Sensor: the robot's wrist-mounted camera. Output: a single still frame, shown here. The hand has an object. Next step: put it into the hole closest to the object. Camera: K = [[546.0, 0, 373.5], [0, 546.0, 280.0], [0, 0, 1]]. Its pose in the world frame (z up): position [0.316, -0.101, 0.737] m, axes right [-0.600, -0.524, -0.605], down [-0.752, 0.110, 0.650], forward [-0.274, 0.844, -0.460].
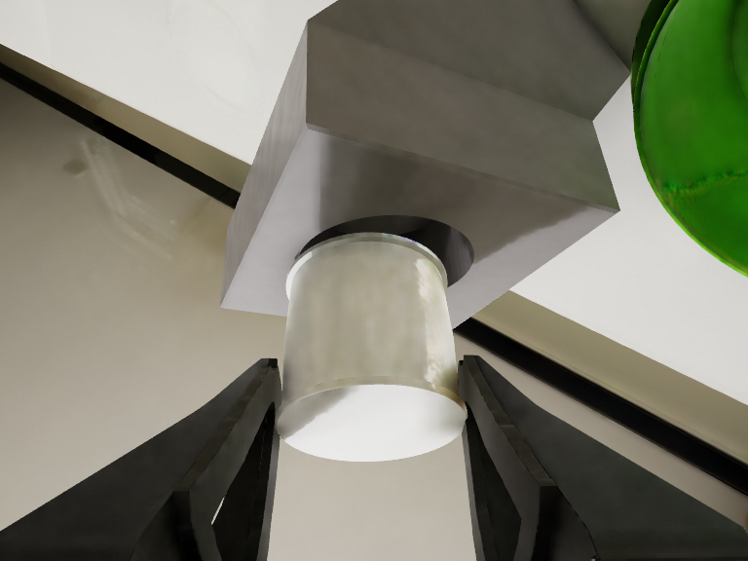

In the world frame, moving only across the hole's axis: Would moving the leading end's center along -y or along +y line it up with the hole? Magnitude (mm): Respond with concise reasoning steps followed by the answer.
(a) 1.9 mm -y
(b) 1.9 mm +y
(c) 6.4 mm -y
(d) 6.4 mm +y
Move right ≈ 6.1 mm, along [-0.56, -0.53, -0.64]
Move to the far side ≈ -4.0 mm, along [-0.61, 0.78, -0.12]
y: 6.1 × -0.53 + -4.0 × 0.78 = -6.4 mm
Final answer: c
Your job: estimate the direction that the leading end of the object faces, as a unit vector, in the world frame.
[0.44, 0.45, -0.77]
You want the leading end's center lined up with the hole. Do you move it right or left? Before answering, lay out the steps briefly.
Leading end at [366, 285], hole at [385, 265]
Gap along the axis ≈ 4.4 mm
Pushed straight in, it lands at [366, 273]
Its miss has a component of 19.9 px left
Scale that way ≈ 3.28 px/mm
Offset = 19.9 / 3.28 = 6.1 mm
Final answer: Right
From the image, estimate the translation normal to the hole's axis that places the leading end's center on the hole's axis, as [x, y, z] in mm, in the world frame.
[-0.9, -6.4, -3.4]
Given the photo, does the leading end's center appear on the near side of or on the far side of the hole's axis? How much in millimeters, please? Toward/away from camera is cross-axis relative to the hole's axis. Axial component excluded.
Far side, 4.0 mm
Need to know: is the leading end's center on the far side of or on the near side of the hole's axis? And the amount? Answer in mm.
Far side, 4.0 mm
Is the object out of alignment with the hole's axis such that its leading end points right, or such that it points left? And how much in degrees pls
0°
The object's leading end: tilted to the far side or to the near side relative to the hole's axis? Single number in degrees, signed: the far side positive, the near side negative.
+10
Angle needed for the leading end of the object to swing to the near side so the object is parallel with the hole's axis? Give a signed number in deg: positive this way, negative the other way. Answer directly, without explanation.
+10
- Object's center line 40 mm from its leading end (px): [371, 407]
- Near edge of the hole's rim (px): [384, 215]
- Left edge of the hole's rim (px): [298, 270]
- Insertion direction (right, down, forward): [-0.05, -0.88, 0.47]
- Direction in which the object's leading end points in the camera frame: [-0.03, -0.79, 0.62]
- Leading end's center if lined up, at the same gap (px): [386, 278]
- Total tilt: 10°
